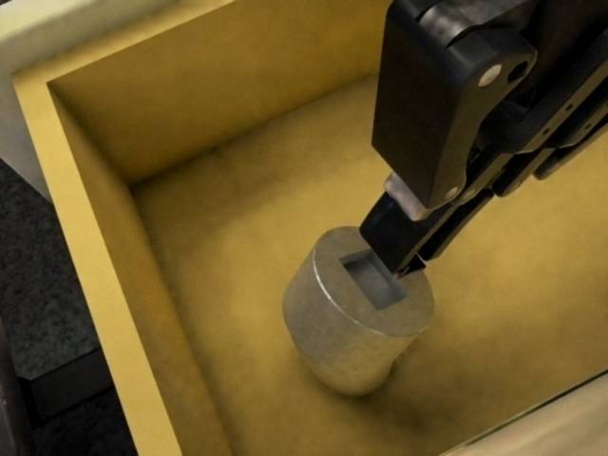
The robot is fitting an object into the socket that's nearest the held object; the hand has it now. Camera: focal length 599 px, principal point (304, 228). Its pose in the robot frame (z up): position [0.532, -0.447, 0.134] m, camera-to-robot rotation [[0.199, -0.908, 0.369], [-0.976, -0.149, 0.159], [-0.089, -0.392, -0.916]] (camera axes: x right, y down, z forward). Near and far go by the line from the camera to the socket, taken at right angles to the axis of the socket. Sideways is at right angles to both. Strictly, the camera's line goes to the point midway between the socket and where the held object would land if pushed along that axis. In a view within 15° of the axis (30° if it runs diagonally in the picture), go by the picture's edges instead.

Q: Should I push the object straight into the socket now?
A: Yes. It's lined up and straight, so push it straight in.
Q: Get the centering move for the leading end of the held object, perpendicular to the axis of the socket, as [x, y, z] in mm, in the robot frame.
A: [-0.5, 0.3, 0.4]
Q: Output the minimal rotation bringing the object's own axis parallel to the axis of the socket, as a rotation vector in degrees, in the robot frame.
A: [2, 0, -1]
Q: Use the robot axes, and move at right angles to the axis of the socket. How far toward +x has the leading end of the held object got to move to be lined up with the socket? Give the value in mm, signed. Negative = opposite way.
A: -0.5
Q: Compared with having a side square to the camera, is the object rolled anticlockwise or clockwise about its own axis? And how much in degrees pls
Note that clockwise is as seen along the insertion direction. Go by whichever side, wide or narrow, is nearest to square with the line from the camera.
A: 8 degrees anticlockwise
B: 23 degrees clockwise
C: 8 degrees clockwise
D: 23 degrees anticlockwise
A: B
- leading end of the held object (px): (394, 254)
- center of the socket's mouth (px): (375, 277)
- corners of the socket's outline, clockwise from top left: (337, 258), (374, 246), (413, 295), (376, 310)
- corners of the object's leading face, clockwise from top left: (363, 238), (393, 230), (425, 270), (396, 280)
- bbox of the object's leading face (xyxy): [363, 230, 425, 280]
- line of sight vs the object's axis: 53 degrees
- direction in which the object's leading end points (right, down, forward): [-0.39, 0.66, 0.64]
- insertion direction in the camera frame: [-0.41, 0.65, 0.64]
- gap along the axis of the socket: 14.1 mm
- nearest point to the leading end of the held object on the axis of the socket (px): (393, 255)
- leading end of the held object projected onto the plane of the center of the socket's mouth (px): (376, 276)
